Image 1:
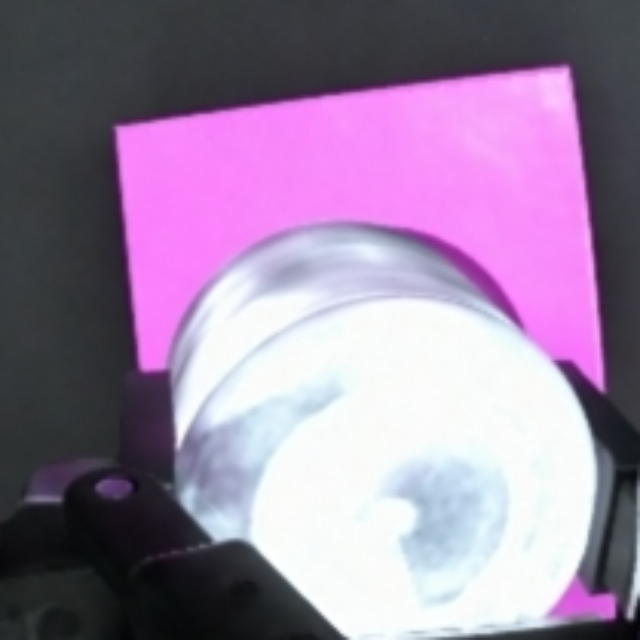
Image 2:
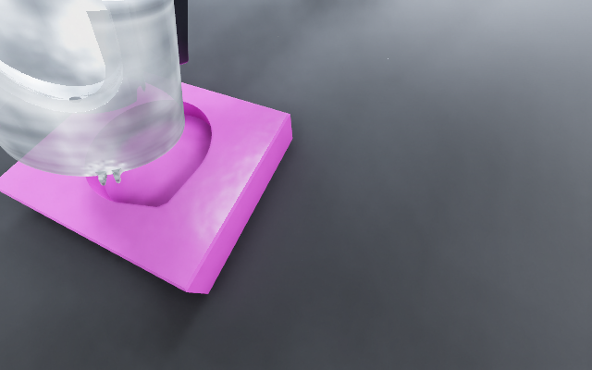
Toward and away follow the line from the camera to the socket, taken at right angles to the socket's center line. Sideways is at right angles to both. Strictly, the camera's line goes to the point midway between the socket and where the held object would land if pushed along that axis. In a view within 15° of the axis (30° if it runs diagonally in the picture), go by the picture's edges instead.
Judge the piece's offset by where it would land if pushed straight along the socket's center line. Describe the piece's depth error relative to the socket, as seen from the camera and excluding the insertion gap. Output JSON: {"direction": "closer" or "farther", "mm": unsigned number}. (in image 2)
{"direction": "farther", "mm": 1.4}
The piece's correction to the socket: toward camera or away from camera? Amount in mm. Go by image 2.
Toward camera, 1.4 mm.
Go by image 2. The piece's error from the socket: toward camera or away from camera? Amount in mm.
Away from camera, 1.4 mm.
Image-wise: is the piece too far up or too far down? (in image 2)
Too far down
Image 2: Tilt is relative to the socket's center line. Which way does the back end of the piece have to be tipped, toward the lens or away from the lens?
Away from the lens
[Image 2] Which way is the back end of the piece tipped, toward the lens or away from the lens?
Toward the lens
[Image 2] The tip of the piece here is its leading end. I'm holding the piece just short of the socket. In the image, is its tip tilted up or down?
Down
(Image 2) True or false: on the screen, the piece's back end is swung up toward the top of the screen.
True
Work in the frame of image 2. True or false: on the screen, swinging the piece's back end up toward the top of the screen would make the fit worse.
True
